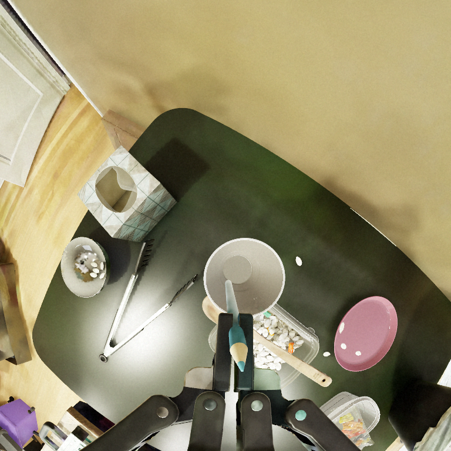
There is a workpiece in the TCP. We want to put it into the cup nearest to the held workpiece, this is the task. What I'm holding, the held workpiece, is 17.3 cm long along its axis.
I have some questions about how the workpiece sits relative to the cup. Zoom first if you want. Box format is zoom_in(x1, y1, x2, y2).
zoom_in(150, 170, 360, 380)
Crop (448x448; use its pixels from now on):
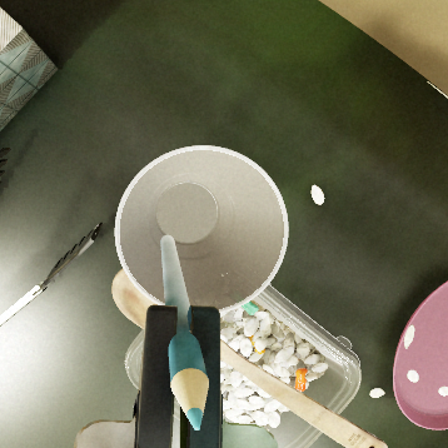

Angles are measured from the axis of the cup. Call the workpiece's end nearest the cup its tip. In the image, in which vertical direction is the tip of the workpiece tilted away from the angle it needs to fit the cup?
Up

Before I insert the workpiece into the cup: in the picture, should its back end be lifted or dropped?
Lifted

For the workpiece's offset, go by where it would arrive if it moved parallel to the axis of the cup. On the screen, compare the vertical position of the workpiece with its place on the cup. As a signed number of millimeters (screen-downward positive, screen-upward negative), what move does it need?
-1.4 mm

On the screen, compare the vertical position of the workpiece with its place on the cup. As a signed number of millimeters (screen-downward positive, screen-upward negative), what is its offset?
+1.4 mm

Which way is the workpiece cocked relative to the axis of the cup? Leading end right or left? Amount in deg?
0.9 deg left

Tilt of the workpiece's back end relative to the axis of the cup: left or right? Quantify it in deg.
0.9 deg right

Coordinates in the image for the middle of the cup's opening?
(203,232)

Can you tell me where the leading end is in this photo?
(167,241)

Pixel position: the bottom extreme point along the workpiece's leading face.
(167,247)

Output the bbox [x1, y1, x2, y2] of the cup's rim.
[119, 150, 284, 312]

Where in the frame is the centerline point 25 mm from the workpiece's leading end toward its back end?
(168,250)

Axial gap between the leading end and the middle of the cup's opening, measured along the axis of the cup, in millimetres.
Hard to tell when looking along the axis: roughly 16 to 44 mm. A look from the side would help.

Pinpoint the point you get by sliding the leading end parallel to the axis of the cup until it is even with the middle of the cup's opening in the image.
(166,235)
